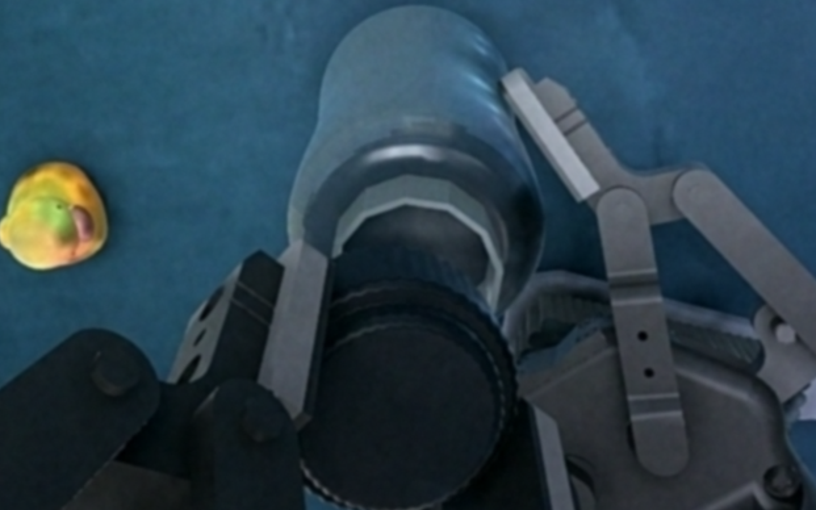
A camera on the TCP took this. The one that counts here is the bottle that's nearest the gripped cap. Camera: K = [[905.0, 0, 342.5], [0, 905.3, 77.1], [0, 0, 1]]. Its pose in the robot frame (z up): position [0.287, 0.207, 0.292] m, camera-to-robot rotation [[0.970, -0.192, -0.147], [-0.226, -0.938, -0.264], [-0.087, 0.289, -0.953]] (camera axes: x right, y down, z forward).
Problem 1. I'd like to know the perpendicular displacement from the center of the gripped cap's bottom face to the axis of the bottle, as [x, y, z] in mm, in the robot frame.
[5.2, -1.7, 0.0]

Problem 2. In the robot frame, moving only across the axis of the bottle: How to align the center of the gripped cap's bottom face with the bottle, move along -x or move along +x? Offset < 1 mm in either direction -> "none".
+x

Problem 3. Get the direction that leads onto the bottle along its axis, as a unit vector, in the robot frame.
[0.00, 0.00, -1.00]

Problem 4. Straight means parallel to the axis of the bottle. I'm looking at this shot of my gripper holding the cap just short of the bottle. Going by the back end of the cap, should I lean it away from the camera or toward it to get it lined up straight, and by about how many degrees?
Away from the camera, 6°

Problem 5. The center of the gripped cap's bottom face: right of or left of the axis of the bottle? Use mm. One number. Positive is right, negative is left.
-5

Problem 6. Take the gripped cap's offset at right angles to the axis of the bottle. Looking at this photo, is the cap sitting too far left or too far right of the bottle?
It's sitting too far left.

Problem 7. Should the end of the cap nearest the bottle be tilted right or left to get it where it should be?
right

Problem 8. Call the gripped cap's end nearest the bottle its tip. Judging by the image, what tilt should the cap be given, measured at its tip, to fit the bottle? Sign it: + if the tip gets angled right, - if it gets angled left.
9°

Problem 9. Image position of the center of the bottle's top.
(414, 277)

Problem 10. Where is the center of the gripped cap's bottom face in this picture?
(381, 355)

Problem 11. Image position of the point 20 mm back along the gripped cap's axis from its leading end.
(396, 418)

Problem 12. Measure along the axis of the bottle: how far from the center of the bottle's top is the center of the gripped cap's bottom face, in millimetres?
29 mm

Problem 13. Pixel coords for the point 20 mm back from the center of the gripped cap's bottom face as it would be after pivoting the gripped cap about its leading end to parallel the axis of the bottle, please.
(375, 430)

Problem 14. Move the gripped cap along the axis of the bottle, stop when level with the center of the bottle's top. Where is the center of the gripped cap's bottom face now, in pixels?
(387, 274)
